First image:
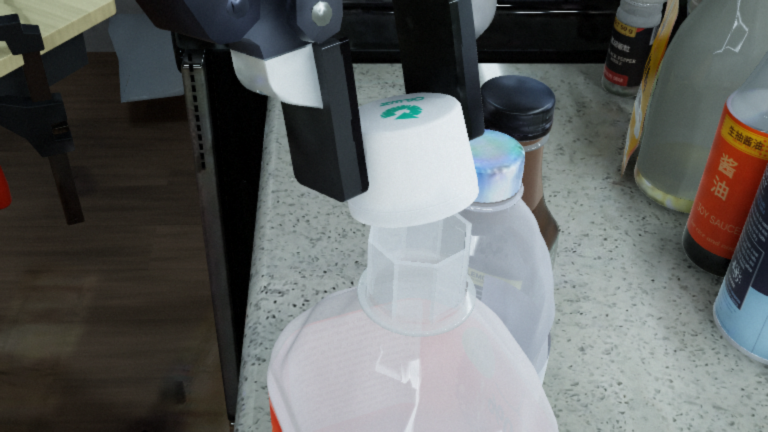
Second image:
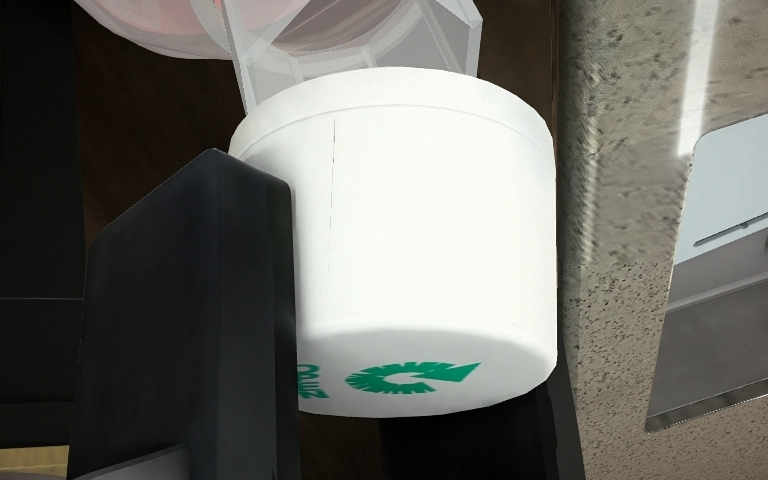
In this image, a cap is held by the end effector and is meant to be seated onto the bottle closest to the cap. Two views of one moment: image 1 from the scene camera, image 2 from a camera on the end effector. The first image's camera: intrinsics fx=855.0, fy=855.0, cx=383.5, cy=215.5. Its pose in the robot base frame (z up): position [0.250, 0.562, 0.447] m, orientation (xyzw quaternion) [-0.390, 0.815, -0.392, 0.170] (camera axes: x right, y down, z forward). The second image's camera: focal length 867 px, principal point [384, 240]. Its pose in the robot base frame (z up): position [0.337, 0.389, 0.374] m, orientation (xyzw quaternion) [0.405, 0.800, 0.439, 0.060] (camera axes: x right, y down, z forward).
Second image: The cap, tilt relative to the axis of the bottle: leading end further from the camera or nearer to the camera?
nearer

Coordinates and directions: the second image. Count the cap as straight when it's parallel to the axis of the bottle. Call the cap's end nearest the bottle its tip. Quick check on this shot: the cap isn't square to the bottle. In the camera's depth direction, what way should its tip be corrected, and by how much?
Away from the camera, 10.3°

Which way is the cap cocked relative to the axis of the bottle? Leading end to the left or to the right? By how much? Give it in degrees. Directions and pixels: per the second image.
right, 16.8 degrees

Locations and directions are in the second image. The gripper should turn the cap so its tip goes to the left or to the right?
So the tip goes to the left.

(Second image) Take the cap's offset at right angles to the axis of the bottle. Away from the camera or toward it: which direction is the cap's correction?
Toward the camera.

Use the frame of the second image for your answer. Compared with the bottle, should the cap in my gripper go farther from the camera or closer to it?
It should go closer to the camera.
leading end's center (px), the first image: [413, 199]
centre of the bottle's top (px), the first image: [420, 232]
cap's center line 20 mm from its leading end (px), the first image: [399, 124]
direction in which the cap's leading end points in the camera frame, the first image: [0.18, 0.90, 0.40]
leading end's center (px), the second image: [390, 161]
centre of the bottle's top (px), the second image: [365, 79]
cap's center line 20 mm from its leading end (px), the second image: [394, 347]
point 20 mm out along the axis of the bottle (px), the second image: [417, 214]
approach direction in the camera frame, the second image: [-0.26, -0.75, 0.61]
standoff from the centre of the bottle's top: 10.4 mm
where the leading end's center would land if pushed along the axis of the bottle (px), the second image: [365, 95]
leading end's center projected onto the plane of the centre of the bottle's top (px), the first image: [411, 231]

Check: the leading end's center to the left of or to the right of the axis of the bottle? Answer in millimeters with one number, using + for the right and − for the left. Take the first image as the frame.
-2.3

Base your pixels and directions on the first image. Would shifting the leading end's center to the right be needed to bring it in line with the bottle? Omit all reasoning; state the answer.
yes

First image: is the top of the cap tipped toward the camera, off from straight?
no

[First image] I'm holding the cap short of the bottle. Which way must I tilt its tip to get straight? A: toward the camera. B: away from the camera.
B
